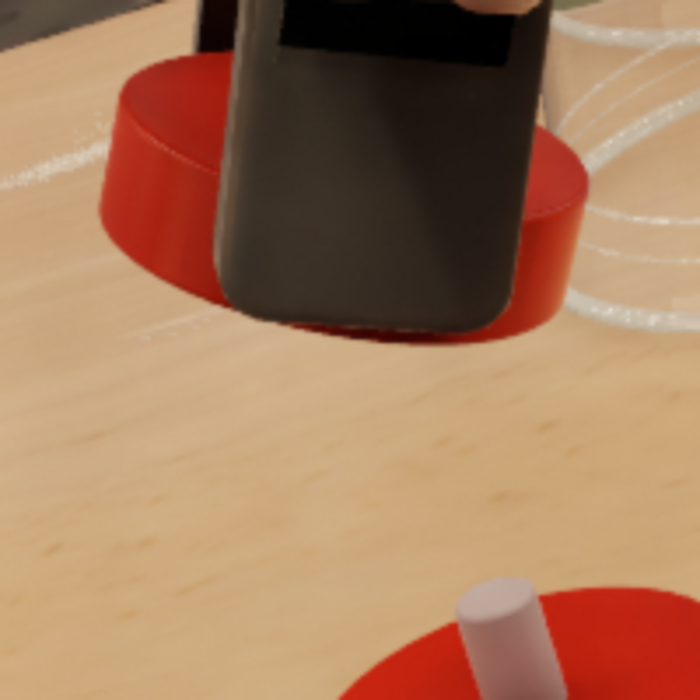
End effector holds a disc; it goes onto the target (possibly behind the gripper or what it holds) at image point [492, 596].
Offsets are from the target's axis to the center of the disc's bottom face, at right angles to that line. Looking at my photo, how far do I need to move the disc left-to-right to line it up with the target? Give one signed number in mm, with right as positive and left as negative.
+4 mm

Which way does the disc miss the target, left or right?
left

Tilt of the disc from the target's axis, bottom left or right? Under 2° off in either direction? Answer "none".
Left

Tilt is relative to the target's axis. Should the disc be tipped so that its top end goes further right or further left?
left

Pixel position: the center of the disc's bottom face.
(331, 254)

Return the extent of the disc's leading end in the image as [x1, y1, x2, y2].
[98, 167, 564, 348]

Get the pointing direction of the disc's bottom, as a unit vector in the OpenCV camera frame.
[-0.19, 0.92, 0.34]

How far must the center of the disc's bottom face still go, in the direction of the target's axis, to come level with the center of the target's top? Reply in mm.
32 mm

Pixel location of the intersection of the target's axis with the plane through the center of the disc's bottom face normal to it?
(381, 240)

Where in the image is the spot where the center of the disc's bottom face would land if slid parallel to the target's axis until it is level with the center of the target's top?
(444, 608)

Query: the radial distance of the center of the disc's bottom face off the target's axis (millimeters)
4
